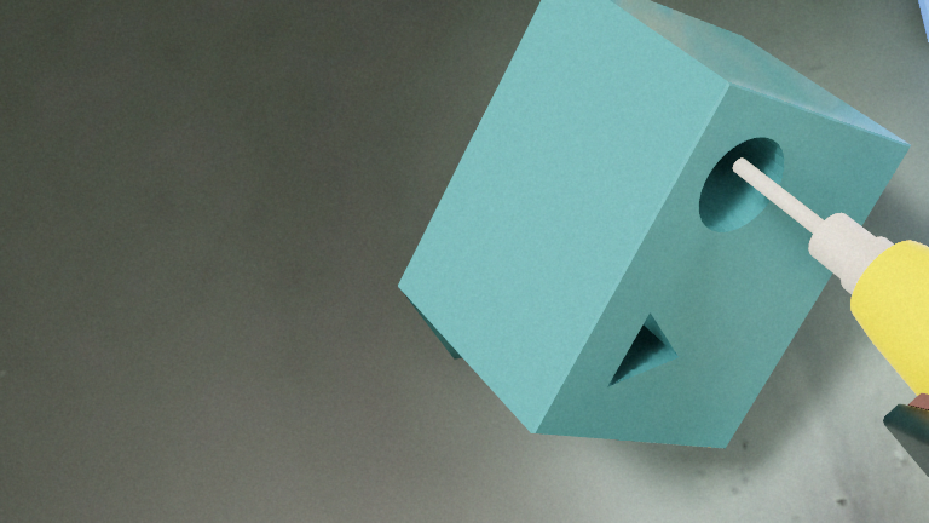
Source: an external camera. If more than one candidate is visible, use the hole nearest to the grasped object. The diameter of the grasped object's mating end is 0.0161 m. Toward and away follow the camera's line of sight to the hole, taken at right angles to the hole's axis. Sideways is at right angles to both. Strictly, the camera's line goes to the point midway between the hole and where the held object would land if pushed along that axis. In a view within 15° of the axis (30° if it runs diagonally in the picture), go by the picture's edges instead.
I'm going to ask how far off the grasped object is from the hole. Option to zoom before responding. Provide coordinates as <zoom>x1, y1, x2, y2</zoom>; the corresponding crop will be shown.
<zoom>559, 0, 929, 370</zoom>
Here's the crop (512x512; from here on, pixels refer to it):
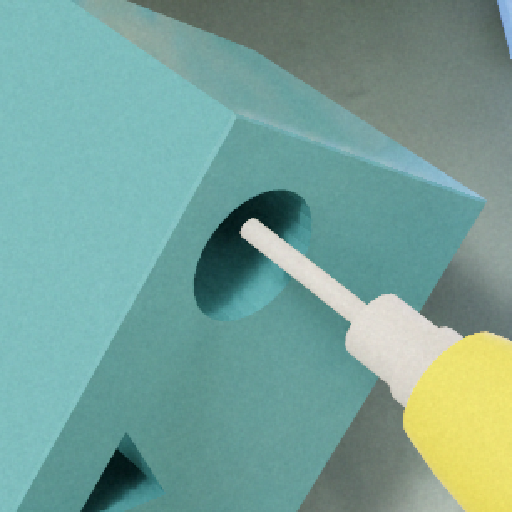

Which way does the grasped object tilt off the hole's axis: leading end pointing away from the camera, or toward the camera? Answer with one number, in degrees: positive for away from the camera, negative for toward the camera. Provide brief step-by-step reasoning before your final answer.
If it were straight, the grasped object would be seen about 53° from end-on
It's seen about 55° from end-on
Its back end leans 55 - 53 = 2° away from the camera, so its leading end points toward the camera
So: -2

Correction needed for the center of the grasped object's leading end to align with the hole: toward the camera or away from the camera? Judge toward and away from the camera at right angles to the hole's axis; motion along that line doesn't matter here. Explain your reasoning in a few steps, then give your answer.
Leading end at (249, 228), hole at (253, 256)
Gap along the axis ≈ 2.1 mm
Pushed straight in, it lands at (239, 220)
Its miss has a component of 33.4 px toward the camera
Scale that way ≈ 4.49 px/mm
Offset = 33.4 / 4.49 = 7.4 mm
So: Away
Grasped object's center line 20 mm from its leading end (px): (351, 308)
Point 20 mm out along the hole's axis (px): (352, 331)
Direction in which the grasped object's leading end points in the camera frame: [-0.53, -0.55, 0.64]
